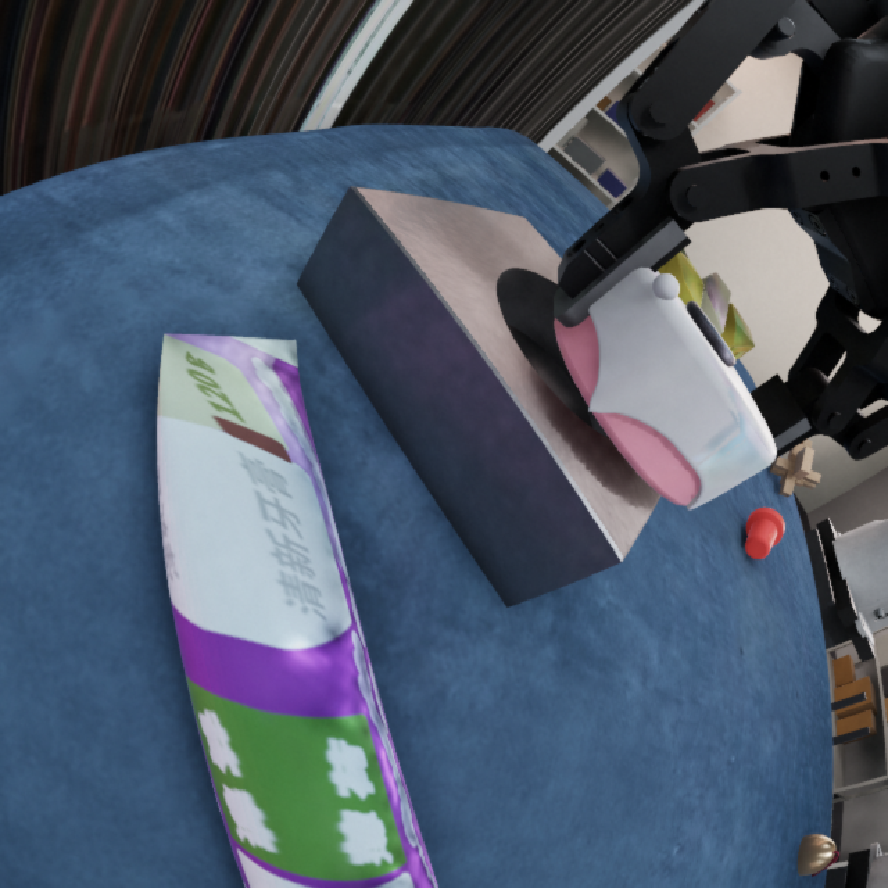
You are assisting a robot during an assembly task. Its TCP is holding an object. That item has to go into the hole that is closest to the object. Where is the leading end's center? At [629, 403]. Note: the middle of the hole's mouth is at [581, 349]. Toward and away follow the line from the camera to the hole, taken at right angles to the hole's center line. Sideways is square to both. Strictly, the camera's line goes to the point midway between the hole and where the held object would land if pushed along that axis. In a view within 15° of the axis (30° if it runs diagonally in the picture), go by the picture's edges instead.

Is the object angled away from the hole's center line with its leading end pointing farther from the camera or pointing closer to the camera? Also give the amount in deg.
closer, 5 deg
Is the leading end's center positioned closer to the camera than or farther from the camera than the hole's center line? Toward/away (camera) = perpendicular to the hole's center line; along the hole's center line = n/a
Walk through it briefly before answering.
Leading end at [629, 403], hole at [581, 349]
Gap along the axis ≈ 7.9 mm
Pushed straight in, it lands at [609, 417]
Its miss has a component of 18.7 px closer to the camera
Scale that way ≈ 1.2 px/mm
Offset = 18.7 / 1.2 = 15.6 mm
=> closer
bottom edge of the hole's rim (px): [646, 437]
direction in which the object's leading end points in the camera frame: [-0.62, 0.51, 0.60]
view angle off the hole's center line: 69 deg
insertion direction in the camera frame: [-0.56, 0.49, 0.67]
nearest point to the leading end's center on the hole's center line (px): [598, 334]
